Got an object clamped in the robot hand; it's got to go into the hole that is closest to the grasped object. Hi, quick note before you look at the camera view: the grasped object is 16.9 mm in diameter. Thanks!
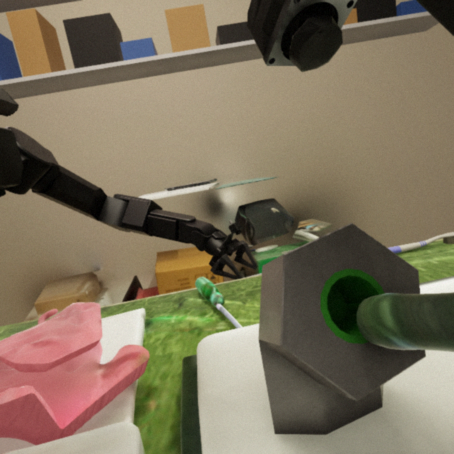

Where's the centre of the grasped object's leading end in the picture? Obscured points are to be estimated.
(370, 320)
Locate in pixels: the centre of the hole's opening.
(354, 305)
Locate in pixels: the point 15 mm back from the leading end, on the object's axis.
(407, 321)
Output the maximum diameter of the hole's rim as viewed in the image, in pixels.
63 px
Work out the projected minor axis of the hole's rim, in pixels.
53 px
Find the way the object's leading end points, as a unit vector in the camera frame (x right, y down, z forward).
[-0.32, 0.26, 0.91]
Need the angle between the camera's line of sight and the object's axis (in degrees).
42 degrees
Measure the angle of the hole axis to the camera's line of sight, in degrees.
31 degrees
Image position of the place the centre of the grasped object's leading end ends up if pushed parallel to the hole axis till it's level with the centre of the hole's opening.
(359, 320)
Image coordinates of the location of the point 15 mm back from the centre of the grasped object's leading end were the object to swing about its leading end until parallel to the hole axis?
(401, 321)
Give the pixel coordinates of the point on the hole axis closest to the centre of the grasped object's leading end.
(365, 304)
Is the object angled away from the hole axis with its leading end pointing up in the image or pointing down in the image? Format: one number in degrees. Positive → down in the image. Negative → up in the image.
0
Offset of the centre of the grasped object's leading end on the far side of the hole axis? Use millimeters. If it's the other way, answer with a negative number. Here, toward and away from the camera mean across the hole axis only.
1.3
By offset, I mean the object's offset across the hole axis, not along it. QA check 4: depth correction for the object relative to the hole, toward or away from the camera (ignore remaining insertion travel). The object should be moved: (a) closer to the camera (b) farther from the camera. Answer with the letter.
a
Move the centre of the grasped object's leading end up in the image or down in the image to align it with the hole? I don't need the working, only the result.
Up
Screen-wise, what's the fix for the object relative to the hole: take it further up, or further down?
Take it further up on the screen.
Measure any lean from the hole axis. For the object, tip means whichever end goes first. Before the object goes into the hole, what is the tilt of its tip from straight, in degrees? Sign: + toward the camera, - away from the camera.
+9°
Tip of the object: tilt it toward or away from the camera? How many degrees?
Away, 9°
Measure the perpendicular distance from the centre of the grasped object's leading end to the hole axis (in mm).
5.4 mm
